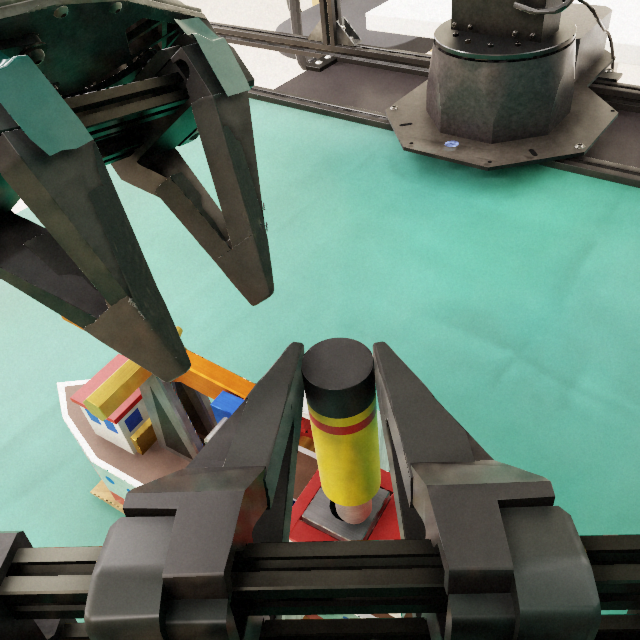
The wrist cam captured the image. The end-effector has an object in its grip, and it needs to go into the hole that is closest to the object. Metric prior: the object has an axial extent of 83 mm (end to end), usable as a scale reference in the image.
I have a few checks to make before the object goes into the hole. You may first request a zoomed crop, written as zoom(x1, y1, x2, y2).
zoom(310, 430, 450, 570)
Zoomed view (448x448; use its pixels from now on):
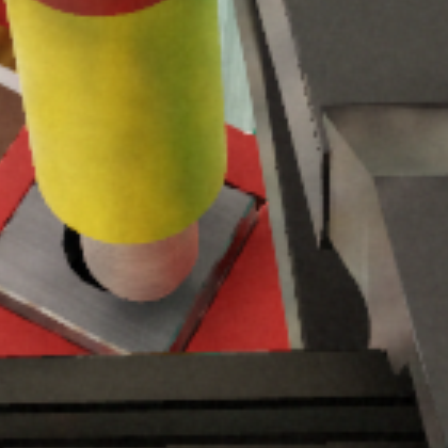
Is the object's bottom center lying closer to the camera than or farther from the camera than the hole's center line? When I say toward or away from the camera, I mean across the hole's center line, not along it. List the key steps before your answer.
Bottom at [142, 258], hole at [121, 238]
Gap along the axis ≈ 2.0 mm
Pushed straight in, it lands at [143, 266]
Its miss has a component of 30.2 px closer to the camera
Scale that way ≈ 7.35 px/mm
Offset = 30.2 / 7.35 = 4.1 mm
So: Closer
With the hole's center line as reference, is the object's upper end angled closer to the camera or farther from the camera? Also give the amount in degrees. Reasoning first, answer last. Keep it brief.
Bottom at [142, 258]
30 mm back along its center line: [125, 114]
If it were straight, that would be at [124, 117]
The difference has a component of 3.5 px farther from the camera
At about 7.66 px/mm, that's 3.5 / 7.66 = 0.5 mm
Its upper end leans asin(0.5 / 30) = 1° that way, so its bottom points closer to the camera
So: Farther, 1 degree
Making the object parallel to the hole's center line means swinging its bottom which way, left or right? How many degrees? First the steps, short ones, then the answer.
Bottom at [142, 258]
30 mm back along its center line: [125, 114]
If it were straight, that would be at [124, 117]
The difference has a component of 1.7 px right
At about 8.97 px/mm, that's 1.7 / 8.97 = 0.2 mm
Its upper end leans asin(0.2 / 30) = 0° that way
So: 0 degrees
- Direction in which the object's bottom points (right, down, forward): [0.10, 0.74, 0.66]
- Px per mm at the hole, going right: 8.1
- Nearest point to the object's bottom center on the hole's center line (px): [120, 230]
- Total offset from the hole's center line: 4.6 mm
